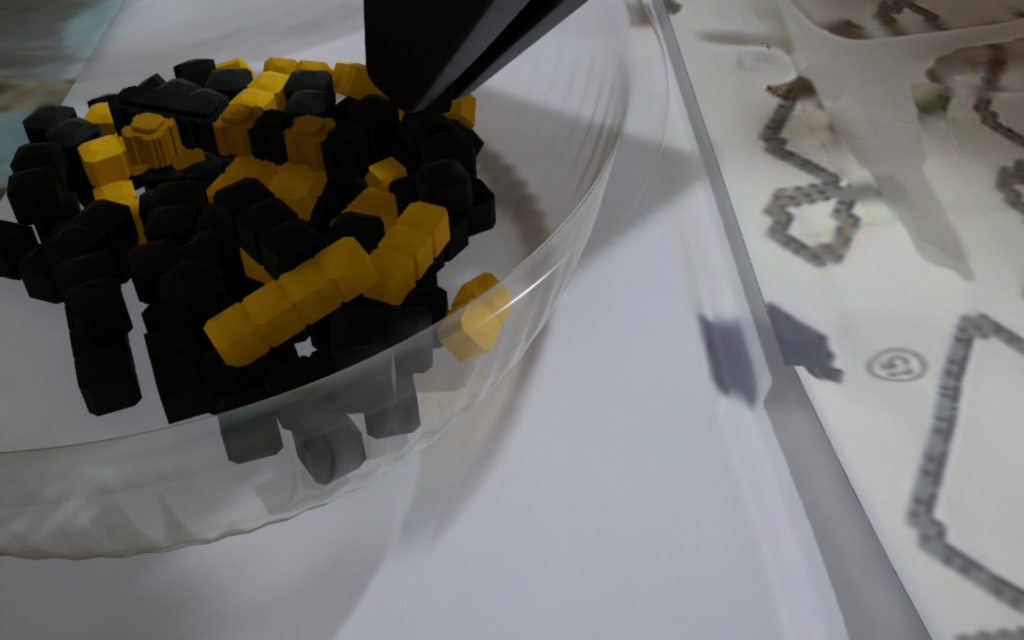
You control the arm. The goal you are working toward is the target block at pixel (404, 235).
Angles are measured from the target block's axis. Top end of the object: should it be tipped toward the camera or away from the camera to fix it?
toward
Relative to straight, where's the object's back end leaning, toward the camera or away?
It's leaning away from the camera.
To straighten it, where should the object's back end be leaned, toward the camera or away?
It should be leaned toward the camera.
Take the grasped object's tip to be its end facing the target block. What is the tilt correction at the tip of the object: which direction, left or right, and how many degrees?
Right, 11°
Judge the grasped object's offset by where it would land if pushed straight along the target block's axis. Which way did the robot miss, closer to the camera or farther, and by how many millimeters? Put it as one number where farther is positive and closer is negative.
+9.7 mm
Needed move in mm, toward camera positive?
9.7 mm
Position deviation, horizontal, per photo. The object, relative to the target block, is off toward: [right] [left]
Right
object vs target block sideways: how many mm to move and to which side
5.1 mm, left
